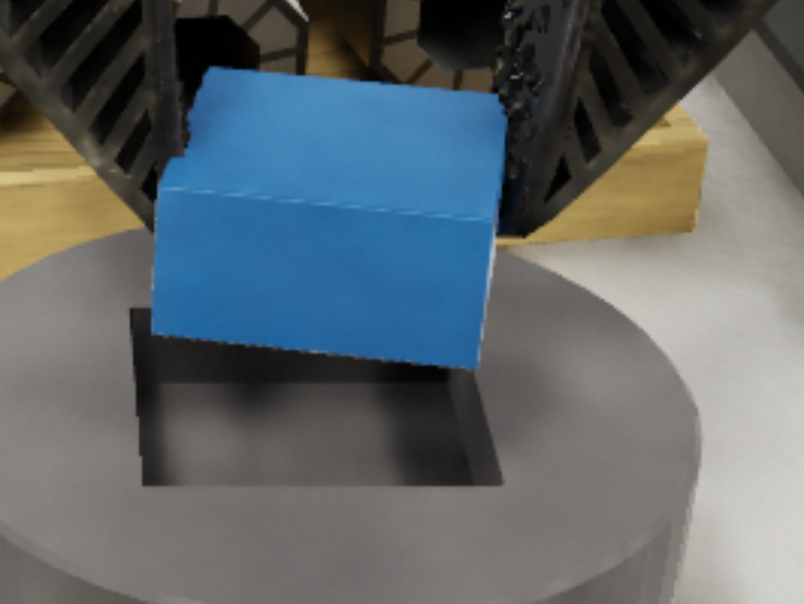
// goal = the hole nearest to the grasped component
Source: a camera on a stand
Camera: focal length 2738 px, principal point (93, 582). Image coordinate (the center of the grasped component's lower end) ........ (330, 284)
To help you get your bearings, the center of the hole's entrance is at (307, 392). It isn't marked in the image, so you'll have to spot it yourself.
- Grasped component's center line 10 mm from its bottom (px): (340, 162)
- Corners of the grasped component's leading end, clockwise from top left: (199, 205), (497, 236), (477, 372), (150, 336)
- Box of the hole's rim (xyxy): [128, 307, 505, 487]
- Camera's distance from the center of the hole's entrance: 21.5 cm
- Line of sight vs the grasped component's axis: 65°
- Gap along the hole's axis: 0.9 cm
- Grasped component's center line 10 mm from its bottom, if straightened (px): (339, 166)
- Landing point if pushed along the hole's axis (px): (323, 386)
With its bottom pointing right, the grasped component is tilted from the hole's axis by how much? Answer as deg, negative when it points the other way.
0
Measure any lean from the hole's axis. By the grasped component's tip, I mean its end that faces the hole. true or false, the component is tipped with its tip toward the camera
true
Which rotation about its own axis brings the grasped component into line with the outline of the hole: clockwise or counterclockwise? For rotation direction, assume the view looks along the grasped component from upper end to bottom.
Counterclockwise
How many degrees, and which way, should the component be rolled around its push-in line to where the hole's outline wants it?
12° counterclockwise.
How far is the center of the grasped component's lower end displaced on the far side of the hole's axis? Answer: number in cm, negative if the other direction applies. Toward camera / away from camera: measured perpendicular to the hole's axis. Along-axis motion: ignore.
0.1
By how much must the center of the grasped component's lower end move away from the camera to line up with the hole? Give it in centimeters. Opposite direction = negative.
-0.1
